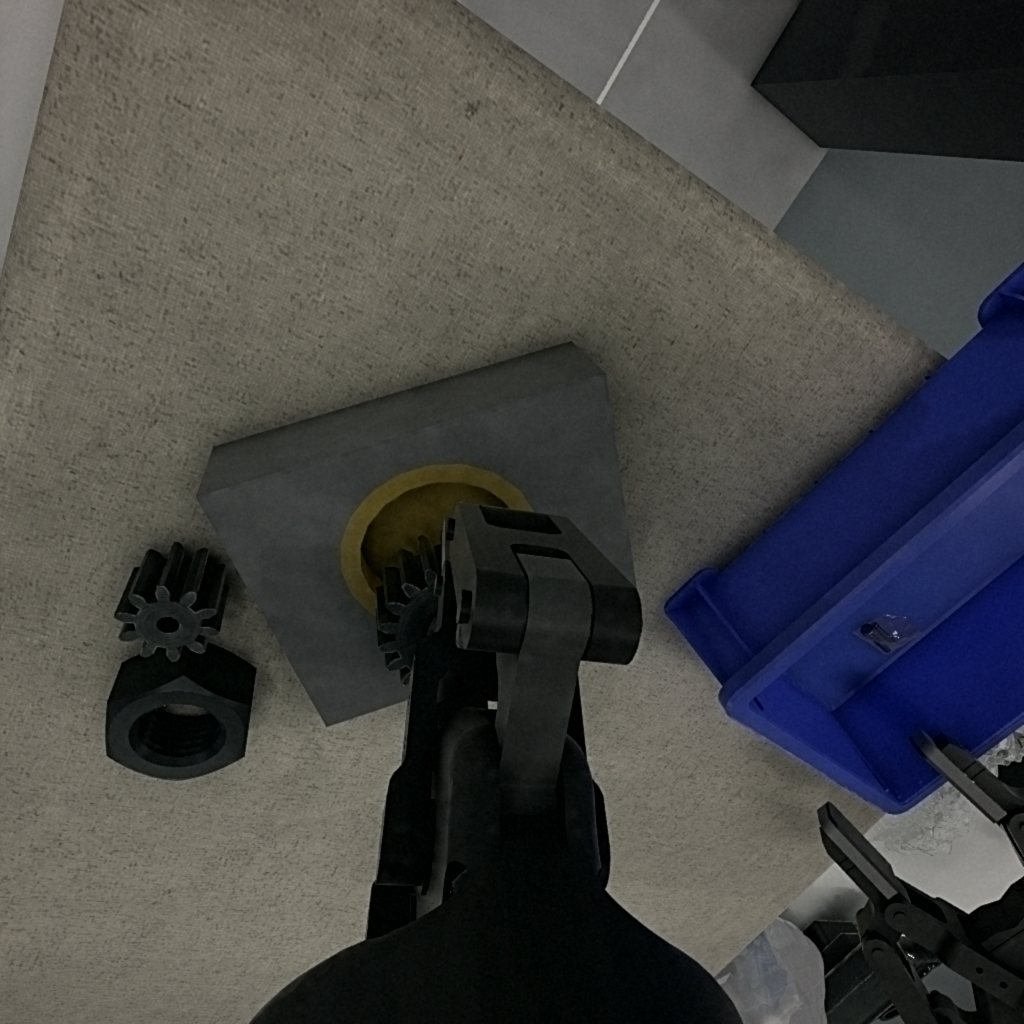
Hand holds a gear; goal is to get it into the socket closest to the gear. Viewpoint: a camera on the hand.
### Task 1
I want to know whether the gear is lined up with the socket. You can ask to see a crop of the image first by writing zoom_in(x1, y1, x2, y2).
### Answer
zoom_in(250, 440, 620, 810)
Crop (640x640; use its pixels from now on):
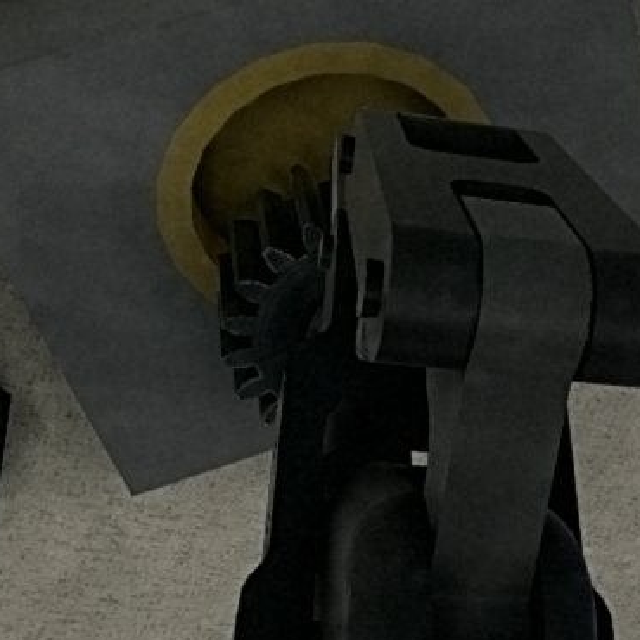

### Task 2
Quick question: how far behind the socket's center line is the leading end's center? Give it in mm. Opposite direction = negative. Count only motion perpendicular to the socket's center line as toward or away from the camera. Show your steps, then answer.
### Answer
Leading end at x=353, y=269, socket at x=334, y=196
Gap along the axis ≈ 3.3 mm
Pushed straight in, it lands at x=350, y=258
Its miss has a component of 64.3 px away from the viewer
Scale that way ≈ 4.35 px/mm
Offset = 64.3 / 4.35 = 14.8 mm
Final answer: 14.8

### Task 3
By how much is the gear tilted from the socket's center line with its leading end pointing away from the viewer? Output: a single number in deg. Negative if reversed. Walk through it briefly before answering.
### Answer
If it were straight, the gear would be seen about 38° from end-on
It's seen about 35° from end-on
Its tail end leans 38 - 35 = 3° toward the viewer, so its leading end points away from the viewer
Final answer: 3

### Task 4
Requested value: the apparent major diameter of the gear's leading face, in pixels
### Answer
270

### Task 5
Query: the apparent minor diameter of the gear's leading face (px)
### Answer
222

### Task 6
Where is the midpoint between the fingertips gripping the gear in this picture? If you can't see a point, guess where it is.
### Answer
x=371, y=299

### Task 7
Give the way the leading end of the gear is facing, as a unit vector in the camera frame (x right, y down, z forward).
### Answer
[-0.22, -0.44, 0.87]

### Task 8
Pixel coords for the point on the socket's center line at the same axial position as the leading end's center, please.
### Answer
x=336, y=206
